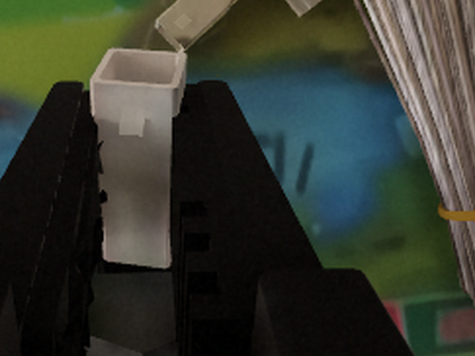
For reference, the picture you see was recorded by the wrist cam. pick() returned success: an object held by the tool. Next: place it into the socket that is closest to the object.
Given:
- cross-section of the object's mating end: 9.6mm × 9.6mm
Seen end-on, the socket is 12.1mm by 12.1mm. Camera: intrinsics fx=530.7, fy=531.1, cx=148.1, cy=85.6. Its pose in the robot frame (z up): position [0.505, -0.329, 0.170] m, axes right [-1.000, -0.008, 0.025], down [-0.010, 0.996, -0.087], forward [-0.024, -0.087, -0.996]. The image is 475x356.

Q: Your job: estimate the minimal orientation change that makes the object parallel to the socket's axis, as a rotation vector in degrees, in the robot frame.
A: [17, 0, 0]
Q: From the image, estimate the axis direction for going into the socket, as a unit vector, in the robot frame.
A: [-0.02, 0.97, -0.25]
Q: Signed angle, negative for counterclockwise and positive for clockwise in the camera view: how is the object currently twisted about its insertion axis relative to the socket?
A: 11°
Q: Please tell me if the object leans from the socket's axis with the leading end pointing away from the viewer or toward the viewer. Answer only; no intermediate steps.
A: away
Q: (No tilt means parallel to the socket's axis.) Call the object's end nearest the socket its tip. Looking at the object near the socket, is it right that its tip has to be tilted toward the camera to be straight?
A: Yes
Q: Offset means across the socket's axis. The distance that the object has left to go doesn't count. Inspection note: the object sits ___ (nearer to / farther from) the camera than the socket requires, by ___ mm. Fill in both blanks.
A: Nearer to, 2 mm
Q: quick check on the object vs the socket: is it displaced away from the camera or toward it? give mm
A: toward the camera, 2 mm
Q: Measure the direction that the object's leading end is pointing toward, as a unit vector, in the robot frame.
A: [-0.02, 0.85, -0.53]
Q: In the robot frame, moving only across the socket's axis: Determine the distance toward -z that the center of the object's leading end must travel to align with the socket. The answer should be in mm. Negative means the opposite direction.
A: 2
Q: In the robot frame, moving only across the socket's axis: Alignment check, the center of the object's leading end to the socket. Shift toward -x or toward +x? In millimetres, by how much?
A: 0 mm
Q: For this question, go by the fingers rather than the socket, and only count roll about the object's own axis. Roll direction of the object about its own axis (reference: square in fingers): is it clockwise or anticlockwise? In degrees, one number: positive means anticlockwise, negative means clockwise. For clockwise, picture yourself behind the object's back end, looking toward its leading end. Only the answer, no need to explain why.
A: -10
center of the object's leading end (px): (141, 240)
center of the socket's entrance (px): (139, 250)
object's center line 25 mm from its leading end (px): (140, 74)
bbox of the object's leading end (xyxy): [102, 215, 177, 269]
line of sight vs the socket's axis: 63°
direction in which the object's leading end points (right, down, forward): [0.00, 0.89, 0.45]
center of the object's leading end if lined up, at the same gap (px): (139, 233)
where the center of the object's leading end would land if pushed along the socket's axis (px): (142, 258)
